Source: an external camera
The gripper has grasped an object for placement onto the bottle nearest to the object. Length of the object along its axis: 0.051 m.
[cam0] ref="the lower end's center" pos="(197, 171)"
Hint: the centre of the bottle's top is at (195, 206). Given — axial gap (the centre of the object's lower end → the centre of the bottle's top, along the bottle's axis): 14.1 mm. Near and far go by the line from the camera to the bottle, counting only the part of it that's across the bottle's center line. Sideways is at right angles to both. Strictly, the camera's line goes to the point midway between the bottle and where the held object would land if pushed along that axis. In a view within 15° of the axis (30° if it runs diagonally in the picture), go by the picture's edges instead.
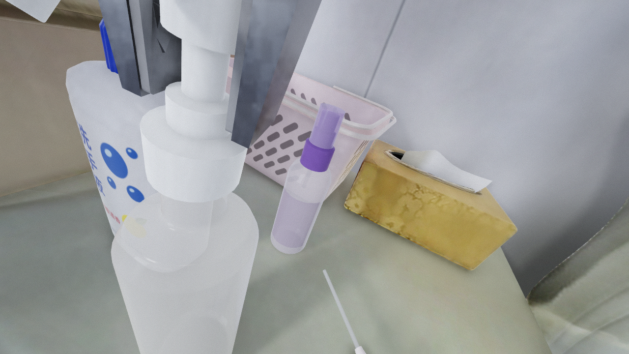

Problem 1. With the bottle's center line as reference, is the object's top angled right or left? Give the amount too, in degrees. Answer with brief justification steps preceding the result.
Lower end at (197, 171)
30 mm back along its center line: (201, 74)
If it were straight, that would be at (199, 65)
The difference has a component of 1.6 px right
At about 5.13 px/mm, that's 1.6 / 5.13 = 0.3 mm
Its top leans asin(0.3 / 30) = 1° that way, so its lower end points left
=> right, 1°

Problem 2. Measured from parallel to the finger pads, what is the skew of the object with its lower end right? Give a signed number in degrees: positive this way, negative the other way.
1

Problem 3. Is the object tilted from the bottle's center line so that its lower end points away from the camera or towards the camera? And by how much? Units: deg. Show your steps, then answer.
If it were straight, the object would be seen about 56° from end-on
It's seen about 45° from end-on
Its top leans 56 - 45 = 11° towards the camera, so its lower end points away from the camera
=> away, 11°

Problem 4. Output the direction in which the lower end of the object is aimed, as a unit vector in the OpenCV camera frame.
[-0.36, 0.69, 0.62]

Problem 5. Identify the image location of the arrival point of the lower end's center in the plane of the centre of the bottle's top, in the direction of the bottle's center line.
(197, 206)

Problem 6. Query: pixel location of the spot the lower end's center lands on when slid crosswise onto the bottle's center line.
(196, 171)
